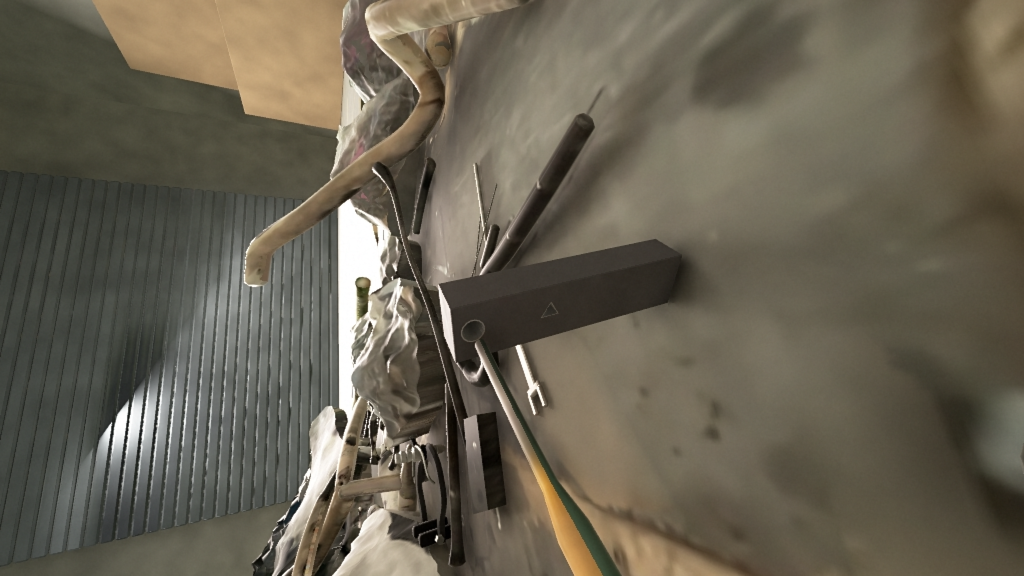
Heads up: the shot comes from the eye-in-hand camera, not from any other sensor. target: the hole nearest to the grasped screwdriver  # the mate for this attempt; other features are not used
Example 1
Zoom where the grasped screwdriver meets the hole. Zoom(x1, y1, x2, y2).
zoom(430, 310, 530, 410)
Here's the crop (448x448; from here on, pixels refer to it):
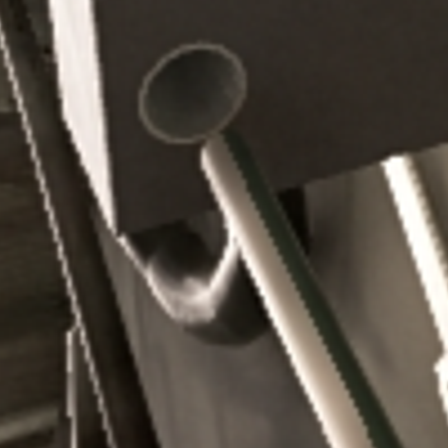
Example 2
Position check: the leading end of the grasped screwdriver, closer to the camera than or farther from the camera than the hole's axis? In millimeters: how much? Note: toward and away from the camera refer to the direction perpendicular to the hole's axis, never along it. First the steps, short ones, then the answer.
Leading end at (223, 149), hole at (193, 94)
Gap along the axis ≈ 2.5 mm
Pushed straight in, it lands at (212, 129)
Its miss has a component of 40.6 px farther from the camera
Scale that way ≈ 9.26 px/mm
Offset = 40.6 / 9.26 = 4.4 mm
So: 4.4 mm farther
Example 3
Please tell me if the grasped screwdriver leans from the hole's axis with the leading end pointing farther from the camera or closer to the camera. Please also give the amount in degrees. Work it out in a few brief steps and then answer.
Leading end at (223, 149)
20 mm back along its center line: (318, 331)
If it were straight, that would be at (316, 332)
The difference has a component of 0.3 px farther from the camera
At about 9.16 px/mm, that's 0.3 / 9.16 = 0.0 mm
Its back end leans asin(0.0 / 20) = 0° that way
So: 0 deg
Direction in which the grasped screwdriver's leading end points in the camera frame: [-0.40, -0.51, 0.76]
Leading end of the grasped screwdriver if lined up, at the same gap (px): (203, 113)
